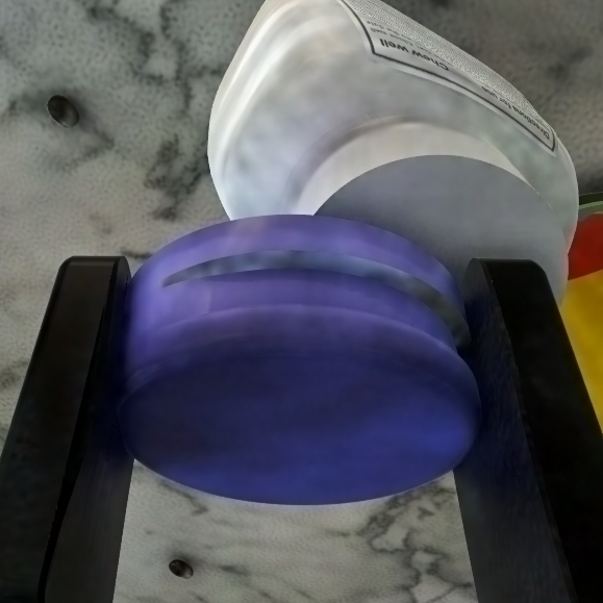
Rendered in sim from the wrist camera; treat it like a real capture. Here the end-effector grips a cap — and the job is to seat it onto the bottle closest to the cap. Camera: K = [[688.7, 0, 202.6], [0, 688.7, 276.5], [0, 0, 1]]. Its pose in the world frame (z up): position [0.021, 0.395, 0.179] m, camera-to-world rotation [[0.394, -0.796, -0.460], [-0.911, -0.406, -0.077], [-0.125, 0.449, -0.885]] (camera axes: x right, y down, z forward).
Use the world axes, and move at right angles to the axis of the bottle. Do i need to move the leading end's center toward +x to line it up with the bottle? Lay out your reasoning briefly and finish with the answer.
Move to the right ≈ 16.9 mm, along [0.60, -0.80, 0.00]
Move away from the viewer ≈ 3.7 mm, along [-0.80, -0.60, 0.00]
x: 16.9 × 0.6 + 3.7 × -0.8 = 7.2 mm
Final answer: Yes

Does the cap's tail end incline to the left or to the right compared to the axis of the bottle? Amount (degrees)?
3° left

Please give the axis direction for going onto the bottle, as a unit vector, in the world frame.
[0.00, 0.00, -1.00]

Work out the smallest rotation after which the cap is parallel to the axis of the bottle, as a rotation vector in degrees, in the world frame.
[-13, 23, 0]

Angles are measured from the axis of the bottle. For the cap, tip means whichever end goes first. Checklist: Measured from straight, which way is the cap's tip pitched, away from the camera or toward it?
The tip is pitched 26° toward the camera.

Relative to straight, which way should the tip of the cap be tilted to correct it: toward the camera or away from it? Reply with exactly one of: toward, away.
away

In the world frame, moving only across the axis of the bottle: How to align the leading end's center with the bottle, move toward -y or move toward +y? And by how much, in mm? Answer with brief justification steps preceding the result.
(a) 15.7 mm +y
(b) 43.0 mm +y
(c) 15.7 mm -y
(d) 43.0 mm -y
Move to the right ≈ 16.9 mm, along [0.60, -0.80, 0.00]
Move away from the viewer ≈ 3.7 mm, along [-0.80, -0.60, 0.00]
y: 16.9 × -0.8 + 3.7 × -0.6 = -15.7 mm
Final answer: c
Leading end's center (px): (289, 325)
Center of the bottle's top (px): (424, 286)
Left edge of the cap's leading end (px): (131, 339)
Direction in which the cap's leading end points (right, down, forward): [0.07, -0.80, 0.60]
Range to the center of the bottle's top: 9.4 cm
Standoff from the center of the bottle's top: 11.6 mm
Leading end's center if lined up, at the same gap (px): (440, 332)
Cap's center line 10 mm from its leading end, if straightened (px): (288, 374)
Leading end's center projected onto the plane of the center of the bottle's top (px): (290, 281)
